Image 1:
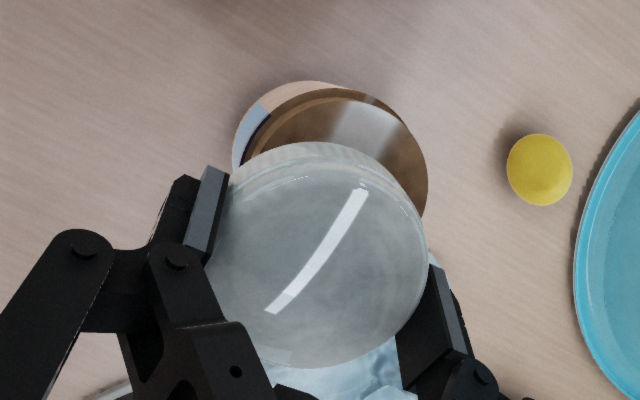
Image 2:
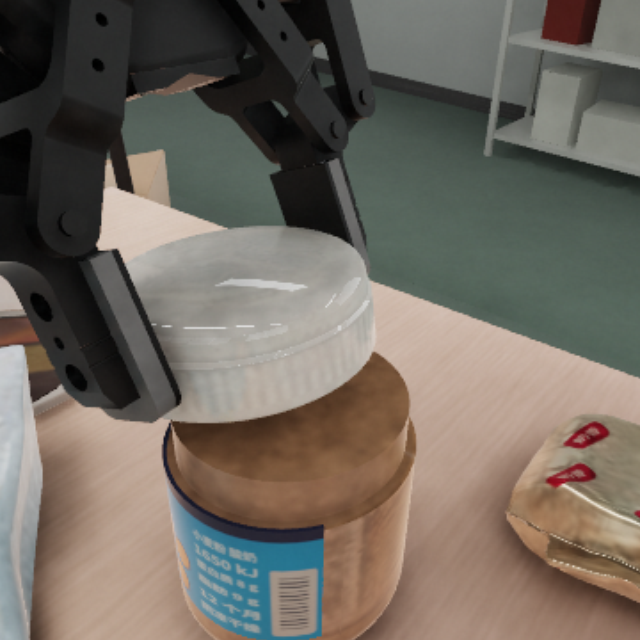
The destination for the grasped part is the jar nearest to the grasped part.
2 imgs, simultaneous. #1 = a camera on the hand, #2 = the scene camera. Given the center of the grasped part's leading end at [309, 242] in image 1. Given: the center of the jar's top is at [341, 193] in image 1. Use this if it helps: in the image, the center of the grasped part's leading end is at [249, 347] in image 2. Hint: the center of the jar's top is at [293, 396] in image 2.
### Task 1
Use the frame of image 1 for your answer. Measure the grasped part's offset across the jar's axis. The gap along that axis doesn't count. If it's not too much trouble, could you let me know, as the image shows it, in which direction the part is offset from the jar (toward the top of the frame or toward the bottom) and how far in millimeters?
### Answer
Toward the bottom of the frame, 14.7 mm

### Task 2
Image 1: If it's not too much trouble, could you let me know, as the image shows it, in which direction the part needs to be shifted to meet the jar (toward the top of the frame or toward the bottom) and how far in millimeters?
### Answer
Toward the top of the frame, 14.7 mm

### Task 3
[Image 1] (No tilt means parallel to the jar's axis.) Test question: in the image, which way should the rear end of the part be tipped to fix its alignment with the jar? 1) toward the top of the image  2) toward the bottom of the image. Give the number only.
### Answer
1

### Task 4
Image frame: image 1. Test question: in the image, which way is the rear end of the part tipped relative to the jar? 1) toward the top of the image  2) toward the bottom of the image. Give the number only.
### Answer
2

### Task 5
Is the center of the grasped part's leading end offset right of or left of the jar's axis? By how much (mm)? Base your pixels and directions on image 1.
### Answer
12.2 mm left

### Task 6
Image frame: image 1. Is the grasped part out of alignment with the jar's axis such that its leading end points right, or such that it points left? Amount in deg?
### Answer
3.7° right

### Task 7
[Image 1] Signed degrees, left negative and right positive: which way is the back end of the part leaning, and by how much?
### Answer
-3.7°
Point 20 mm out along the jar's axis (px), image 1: [357, 210]
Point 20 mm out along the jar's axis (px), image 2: [293, 333]
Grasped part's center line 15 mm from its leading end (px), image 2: [240, 298]
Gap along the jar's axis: 5.7 mm
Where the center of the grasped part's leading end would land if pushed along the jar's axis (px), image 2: [250, 364]
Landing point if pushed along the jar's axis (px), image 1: [306, 237]

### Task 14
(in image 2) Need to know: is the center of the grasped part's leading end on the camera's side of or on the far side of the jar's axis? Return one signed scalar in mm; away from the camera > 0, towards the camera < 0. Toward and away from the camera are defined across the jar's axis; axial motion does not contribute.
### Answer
15.3
